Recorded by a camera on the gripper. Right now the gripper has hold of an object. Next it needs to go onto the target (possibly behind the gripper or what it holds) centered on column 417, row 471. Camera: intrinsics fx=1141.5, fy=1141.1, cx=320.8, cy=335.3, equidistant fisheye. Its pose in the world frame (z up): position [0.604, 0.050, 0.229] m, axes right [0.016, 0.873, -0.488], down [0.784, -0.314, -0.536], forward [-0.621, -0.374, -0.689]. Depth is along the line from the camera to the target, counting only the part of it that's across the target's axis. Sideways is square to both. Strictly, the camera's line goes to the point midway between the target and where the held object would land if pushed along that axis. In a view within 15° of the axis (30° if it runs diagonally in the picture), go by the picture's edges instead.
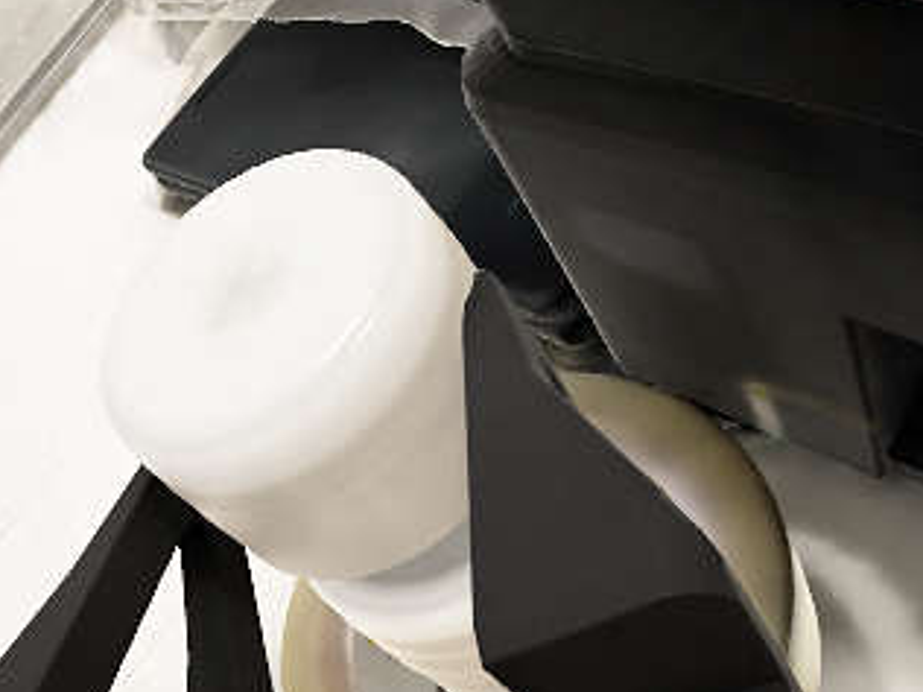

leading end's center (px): (369, 419)
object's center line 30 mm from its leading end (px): (259, 306)
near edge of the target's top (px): (507, 565)
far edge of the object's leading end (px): (293, 339)
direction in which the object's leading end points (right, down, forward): [0.53, 0.56, 0.64]
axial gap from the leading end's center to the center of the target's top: 17.7 mm
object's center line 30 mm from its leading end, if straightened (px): (266, 311)
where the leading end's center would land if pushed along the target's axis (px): (418, 471)
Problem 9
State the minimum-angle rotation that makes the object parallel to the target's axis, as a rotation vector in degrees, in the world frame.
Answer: [-2, 3, 0]
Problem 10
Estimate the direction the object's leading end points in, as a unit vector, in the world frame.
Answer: [0.05, 0.04, -1.00]
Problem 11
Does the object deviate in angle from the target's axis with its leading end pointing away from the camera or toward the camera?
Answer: toward
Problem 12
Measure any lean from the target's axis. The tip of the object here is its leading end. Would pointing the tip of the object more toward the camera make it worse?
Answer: Yes
